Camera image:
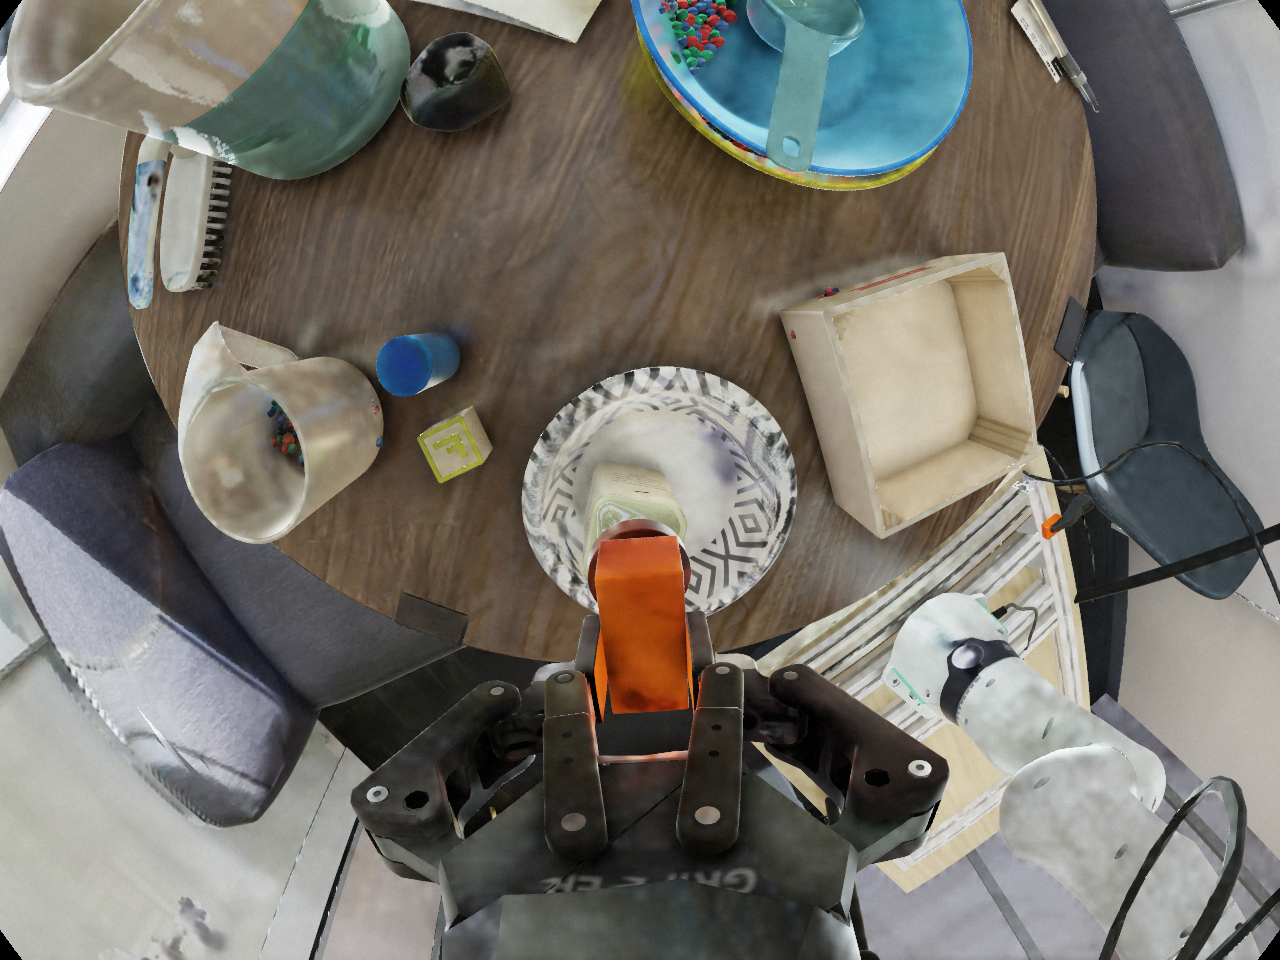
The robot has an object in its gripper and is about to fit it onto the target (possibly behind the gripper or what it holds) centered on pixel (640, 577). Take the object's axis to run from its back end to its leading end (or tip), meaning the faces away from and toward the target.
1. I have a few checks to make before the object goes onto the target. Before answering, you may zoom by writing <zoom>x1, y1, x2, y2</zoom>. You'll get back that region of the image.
<zoom>530, 490, 790, 750</zoom>
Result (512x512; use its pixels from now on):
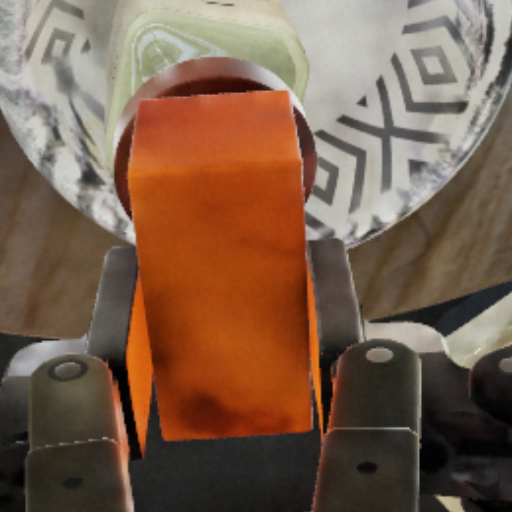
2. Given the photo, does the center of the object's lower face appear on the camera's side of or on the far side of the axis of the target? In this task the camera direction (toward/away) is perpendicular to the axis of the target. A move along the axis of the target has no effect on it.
Far side
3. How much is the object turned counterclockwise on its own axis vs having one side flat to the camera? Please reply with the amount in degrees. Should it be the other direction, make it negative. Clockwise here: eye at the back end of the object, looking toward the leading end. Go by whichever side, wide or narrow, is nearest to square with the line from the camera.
2.6
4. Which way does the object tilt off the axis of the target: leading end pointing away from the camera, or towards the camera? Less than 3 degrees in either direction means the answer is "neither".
neither
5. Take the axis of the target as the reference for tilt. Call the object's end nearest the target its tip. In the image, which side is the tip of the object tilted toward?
Right
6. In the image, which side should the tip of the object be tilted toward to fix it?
Left
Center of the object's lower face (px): [224, 228]
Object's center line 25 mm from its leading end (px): [226, 301]
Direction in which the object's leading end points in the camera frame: [-0.01, -0.31, 0.95]
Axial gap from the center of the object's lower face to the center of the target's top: 0.0184 m
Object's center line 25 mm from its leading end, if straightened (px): [239, 299]
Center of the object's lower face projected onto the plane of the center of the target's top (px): [215, 185]
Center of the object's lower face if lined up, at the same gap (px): [226, 214]
